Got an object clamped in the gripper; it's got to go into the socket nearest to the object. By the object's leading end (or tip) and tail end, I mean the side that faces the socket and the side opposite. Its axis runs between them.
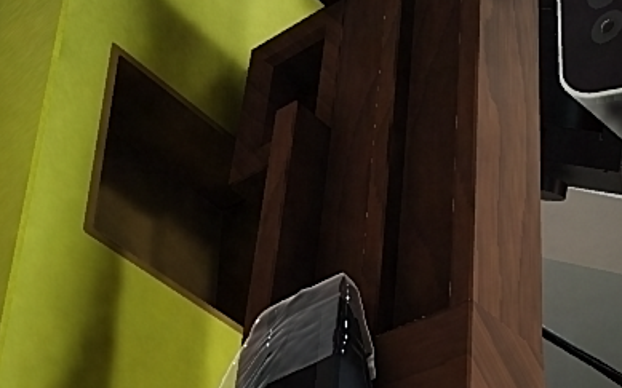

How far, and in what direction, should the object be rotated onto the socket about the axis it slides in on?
2.5 degrees counterclockwise
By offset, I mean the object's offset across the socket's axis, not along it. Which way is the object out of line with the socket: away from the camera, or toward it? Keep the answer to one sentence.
It is out of line away from the camera.
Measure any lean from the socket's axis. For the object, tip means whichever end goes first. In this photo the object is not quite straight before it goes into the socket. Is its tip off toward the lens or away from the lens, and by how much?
Away from the lens, 4.5°
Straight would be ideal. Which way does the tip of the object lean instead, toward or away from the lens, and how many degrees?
Away from the lens, 4.5°
